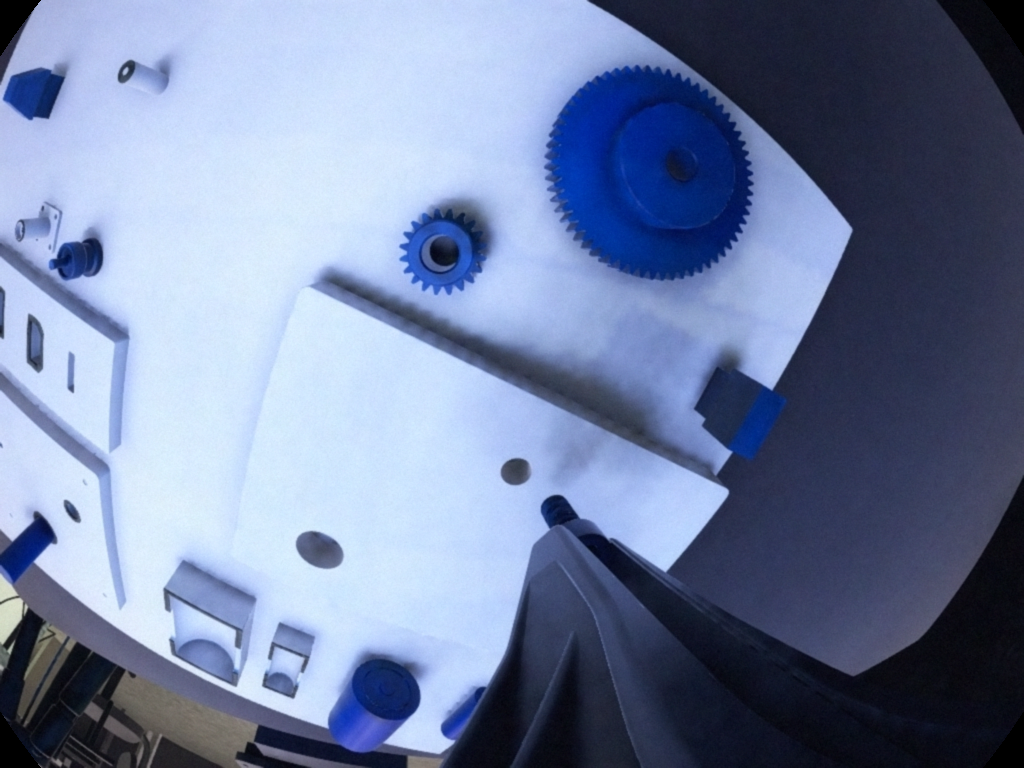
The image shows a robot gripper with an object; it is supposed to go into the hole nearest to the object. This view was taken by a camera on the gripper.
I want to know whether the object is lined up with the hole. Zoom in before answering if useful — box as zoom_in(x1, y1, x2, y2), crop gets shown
zoom_in(490, 420, 630, 560)
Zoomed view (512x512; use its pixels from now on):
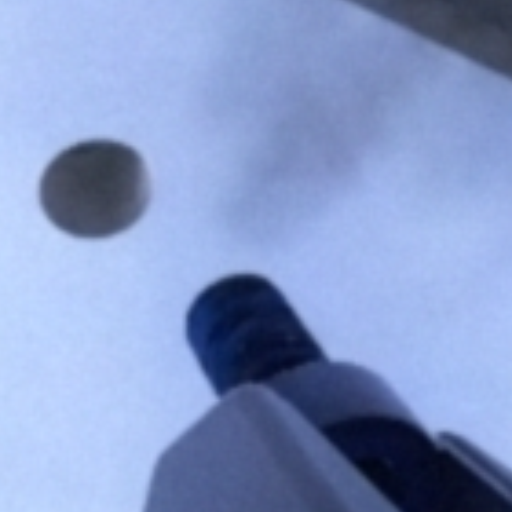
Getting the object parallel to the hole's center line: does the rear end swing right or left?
Left
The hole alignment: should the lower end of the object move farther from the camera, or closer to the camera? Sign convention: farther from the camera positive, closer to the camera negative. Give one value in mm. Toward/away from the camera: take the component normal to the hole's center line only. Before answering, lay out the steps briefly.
Leading end at (234, 318), hole at (97, 190)
Gap along the axis ≈ 9.9 mm
Pushed straight in, it lands at (212, 247)
Its miss has a component of 84.5 px farther from the camera
Scale that way ≈ 10.28 px/mm
Offset = 84.5 / 10.28 = 8.2 mm
Final answer: -8.2
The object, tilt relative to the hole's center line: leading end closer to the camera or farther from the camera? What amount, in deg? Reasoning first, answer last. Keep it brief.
Leading end at (234, 318)
10 mm back along its center line: (271, 376)
If it were straight, that would be at (261, 400)
The difference has a component of 18.7 px closer to the camera
At about 10.5 px/mm, that's 18.7 / 10.5 = 1.8 mm
Its rear end leans asin(1.8 / 10) = 10° that way, so its leading end points farther from the camera
Final answer: 10° farther
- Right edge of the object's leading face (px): (284, 301)
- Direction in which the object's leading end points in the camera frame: [-0.16, -0.14, 0.98]
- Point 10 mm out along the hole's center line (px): (112, 261)
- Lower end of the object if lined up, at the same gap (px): (112, 260)
